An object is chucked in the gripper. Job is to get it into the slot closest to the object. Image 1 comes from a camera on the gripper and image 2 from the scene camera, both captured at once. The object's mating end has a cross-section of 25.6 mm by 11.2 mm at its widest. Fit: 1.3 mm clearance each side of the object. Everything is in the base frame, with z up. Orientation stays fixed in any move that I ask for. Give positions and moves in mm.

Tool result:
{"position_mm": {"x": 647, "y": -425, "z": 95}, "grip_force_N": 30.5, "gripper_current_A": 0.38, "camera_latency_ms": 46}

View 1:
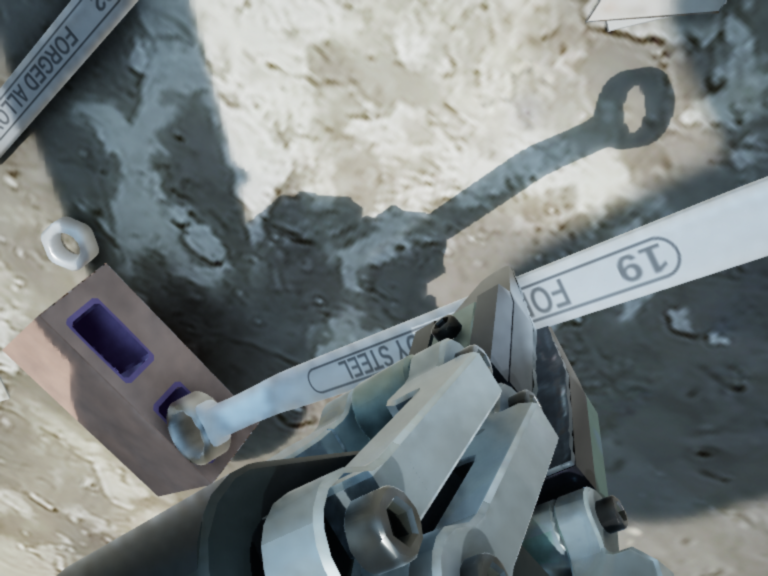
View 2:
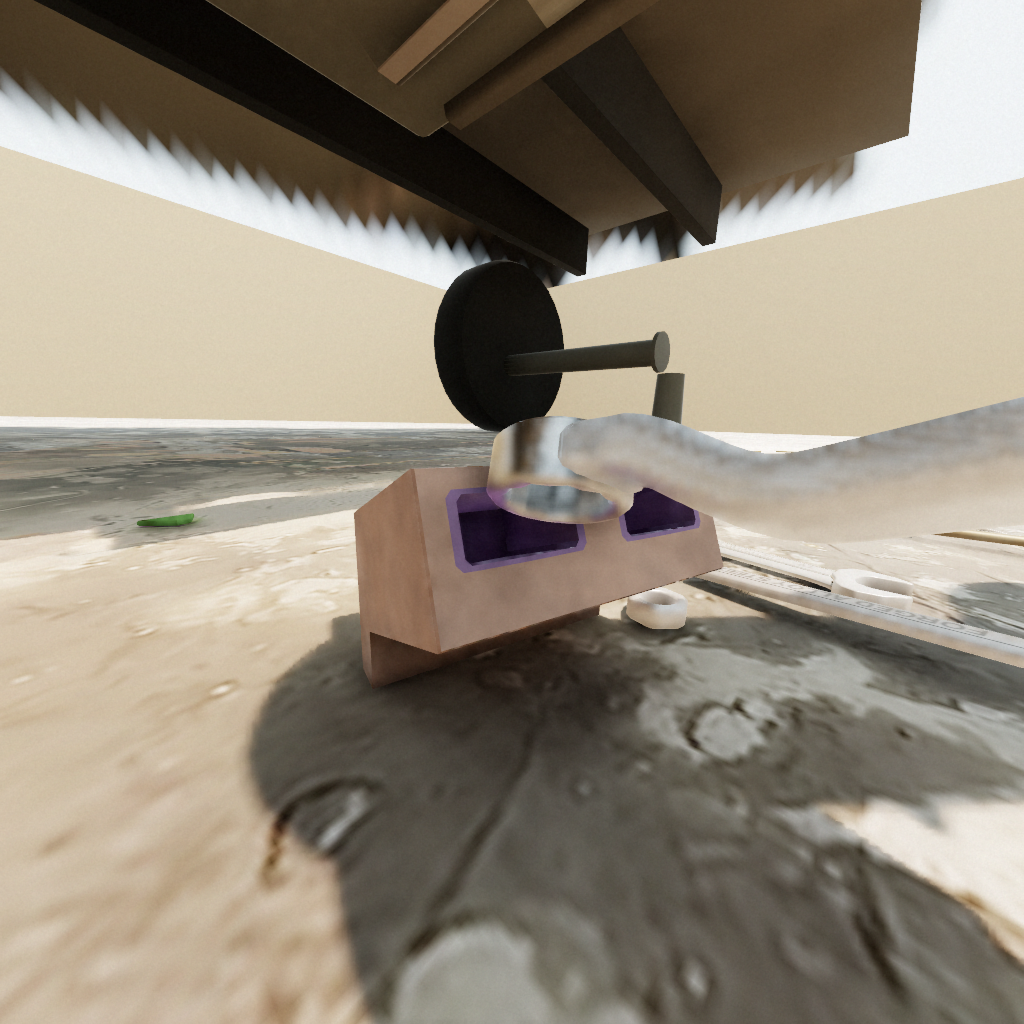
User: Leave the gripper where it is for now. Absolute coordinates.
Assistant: {"x": 647, "y": -425, "z": 95}
